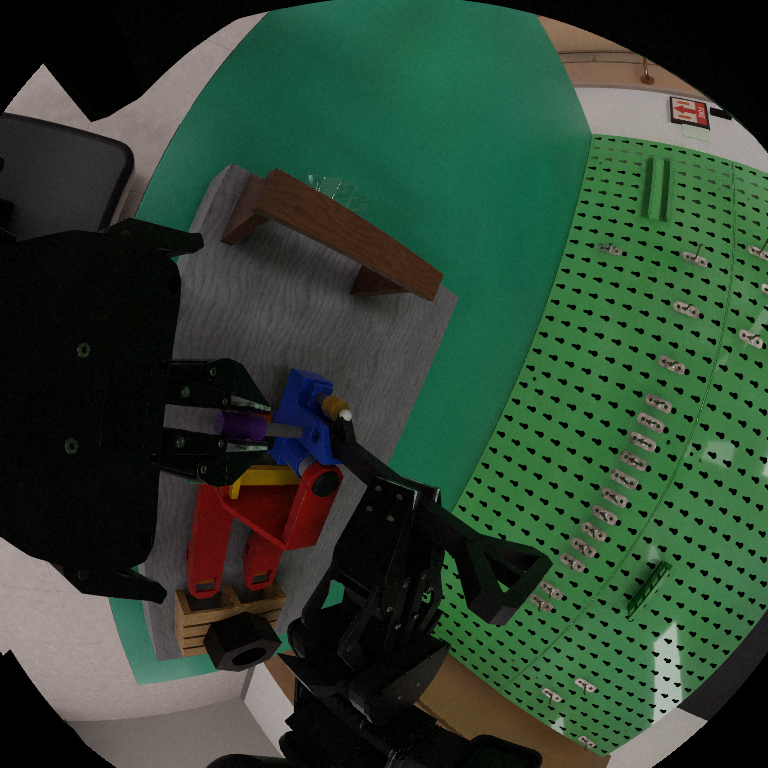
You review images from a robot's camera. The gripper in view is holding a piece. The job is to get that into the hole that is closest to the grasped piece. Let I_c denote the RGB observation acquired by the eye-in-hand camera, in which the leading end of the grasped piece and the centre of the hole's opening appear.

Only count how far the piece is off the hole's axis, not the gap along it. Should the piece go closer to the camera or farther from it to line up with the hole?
Closer
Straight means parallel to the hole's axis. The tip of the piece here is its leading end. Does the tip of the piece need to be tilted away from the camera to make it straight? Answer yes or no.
no
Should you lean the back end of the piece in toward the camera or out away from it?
away
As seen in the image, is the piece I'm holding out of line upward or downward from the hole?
upward
